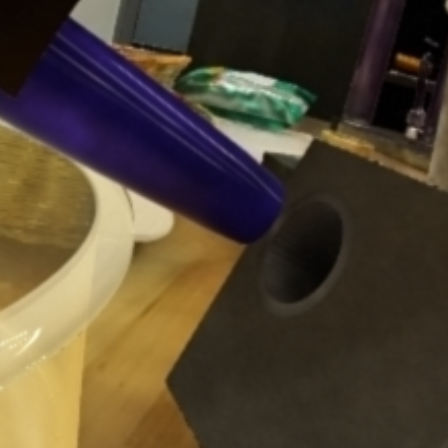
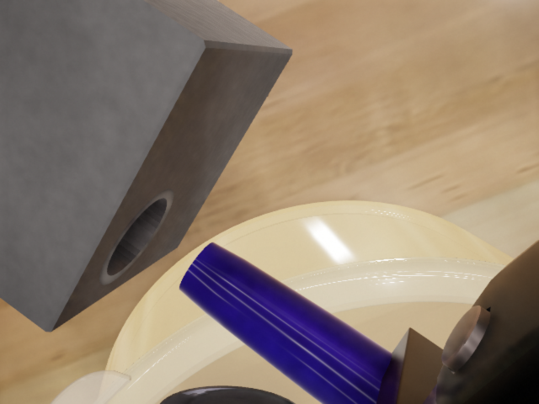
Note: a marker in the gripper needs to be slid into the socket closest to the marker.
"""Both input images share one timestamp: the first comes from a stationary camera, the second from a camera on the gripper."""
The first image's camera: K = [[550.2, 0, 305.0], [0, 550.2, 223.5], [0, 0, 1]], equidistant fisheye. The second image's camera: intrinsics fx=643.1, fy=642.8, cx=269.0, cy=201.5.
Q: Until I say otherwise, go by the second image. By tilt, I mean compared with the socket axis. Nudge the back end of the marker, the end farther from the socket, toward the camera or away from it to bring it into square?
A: Away from it
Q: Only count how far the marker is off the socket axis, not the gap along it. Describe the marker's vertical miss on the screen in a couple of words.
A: Too far up
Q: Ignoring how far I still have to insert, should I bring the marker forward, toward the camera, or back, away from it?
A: I should bring it back.
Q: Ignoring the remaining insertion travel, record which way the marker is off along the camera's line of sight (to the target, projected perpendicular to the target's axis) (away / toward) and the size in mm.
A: Toward, 3.2 mm
